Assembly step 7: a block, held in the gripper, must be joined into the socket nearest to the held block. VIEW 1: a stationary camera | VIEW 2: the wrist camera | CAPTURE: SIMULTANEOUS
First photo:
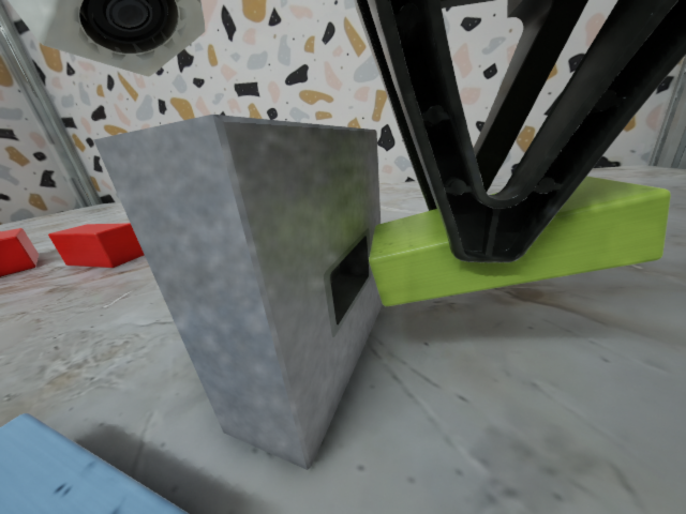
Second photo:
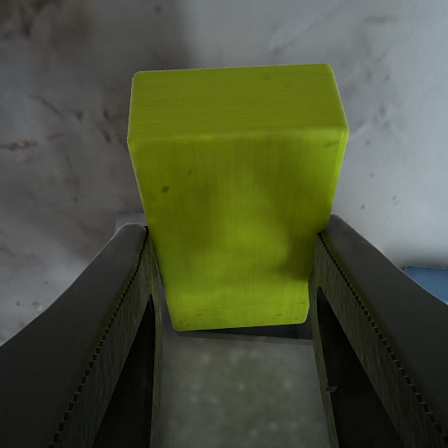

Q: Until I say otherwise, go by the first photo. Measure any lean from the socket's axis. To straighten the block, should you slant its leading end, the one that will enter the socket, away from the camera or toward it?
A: away
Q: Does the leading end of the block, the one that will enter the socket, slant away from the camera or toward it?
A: toward
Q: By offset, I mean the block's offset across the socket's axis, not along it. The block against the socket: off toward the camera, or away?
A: away
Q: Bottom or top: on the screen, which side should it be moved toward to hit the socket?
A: bottom
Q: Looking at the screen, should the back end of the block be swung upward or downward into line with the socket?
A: downward
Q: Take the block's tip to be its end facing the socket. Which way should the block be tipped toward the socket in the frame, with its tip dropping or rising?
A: rising
